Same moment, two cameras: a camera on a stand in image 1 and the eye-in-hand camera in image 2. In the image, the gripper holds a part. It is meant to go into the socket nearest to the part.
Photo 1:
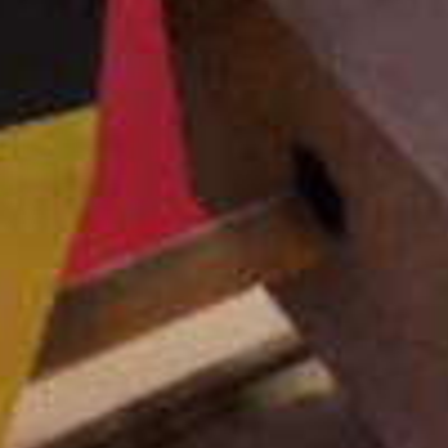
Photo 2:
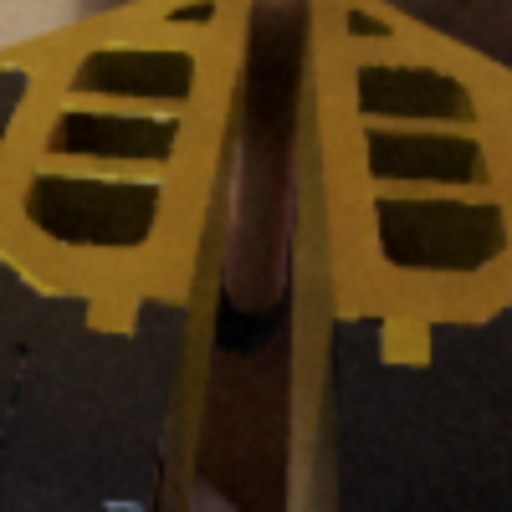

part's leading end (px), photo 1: [306, 224]
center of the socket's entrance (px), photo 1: [319, 191]
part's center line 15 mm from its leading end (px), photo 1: [165, 283]
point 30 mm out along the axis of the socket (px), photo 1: [16, 315]
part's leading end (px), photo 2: [253, 289]
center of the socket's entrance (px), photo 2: [235, 317]
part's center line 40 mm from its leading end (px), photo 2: [274, 64]
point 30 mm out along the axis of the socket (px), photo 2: [252, 154]
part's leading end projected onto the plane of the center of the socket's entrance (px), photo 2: [252, 298]
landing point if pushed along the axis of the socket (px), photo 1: [321, 217]

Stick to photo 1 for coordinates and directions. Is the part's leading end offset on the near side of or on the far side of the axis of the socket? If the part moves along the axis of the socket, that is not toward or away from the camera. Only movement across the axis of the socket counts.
far side

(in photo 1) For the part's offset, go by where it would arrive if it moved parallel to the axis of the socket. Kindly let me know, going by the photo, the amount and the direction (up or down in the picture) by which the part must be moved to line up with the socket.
Up, 2.6 mm

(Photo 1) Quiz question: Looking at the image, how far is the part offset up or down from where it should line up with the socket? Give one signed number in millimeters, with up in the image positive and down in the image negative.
-2.6 mm

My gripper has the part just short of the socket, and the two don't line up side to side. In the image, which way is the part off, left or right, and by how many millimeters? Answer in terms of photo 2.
Right, 2.0 mm

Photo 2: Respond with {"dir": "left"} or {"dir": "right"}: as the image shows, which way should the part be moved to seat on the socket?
{"dir": "left"}
